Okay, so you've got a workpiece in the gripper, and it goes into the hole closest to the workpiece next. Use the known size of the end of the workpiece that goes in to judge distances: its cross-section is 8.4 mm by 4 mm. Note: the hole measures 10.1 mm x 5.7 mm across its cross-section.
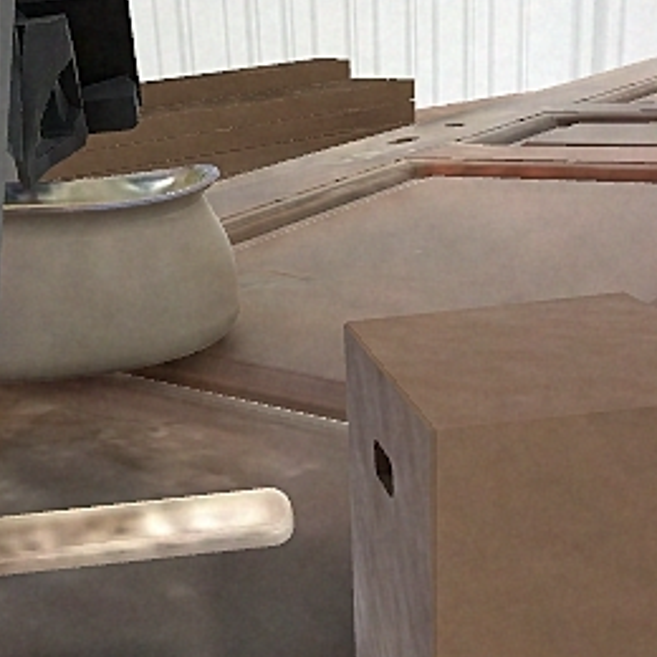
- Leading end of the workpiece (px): (292, 514)
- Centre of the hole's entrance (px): (383, 468)
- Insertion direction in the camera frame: [0.99, -0.11, 0.00]
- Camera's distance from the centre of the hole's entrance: 14.3 cm
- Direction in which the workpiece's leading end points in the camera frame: [0.99, -0.11, 0.00]
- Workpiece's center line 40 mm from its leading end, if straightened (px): (8, 544)
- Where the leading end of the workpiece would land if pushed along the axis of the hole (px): (384, 504)

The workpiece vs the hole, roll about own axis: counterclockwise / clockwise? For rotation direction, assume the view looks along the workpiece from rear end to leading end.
Clockwise

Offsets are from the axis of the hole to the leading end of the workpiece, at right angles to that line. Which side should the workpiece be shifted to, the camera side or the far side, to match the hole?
The camera side, 2.4 mm.

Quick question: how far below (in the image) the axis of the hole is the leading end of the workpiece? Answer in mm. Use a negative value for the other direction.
5.0

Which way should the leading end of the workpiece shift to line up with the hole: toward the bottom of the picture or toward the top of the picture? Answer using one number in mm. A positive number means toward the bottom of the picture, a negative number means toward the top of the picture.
-5.0

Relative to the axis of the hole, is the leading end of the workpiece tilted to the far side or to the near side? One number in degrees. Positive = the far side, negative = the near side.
0

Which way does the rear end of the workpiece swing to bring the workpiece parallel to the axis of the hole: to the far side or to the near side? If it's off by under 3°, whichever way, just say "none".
none
